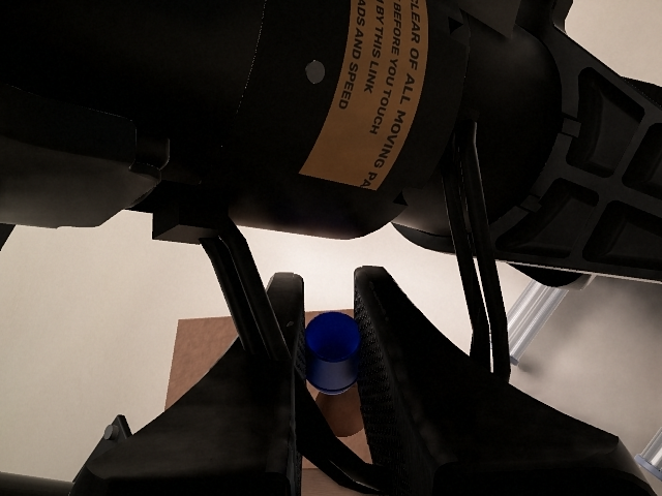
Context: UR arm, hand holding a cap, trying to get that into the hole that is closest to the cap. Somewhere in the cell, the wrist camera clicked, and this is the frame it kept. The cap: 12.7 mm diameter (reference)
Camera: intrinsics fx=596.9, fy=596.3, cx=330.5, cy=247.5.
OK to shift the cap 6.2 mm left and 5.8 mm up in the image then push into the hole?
No. Tilt the cap's back end 12° left and 9° down in the image, pivoting on its leading end. Then make that move, and push it straight in.
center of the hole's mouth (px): (343, 406)
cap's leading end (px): (332, 374)
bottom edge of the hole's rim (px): (343, 437)
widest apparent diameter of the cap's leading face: 49 px
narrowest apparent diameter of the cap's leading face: 45 px
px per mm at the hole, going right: 3.3
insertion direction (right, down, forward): [0.19, 0.49, 0.85]
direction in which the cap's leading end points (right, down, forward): [-0.01, 0.63, 0.78]
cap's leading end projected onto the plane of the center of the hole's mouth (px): (364, 425)
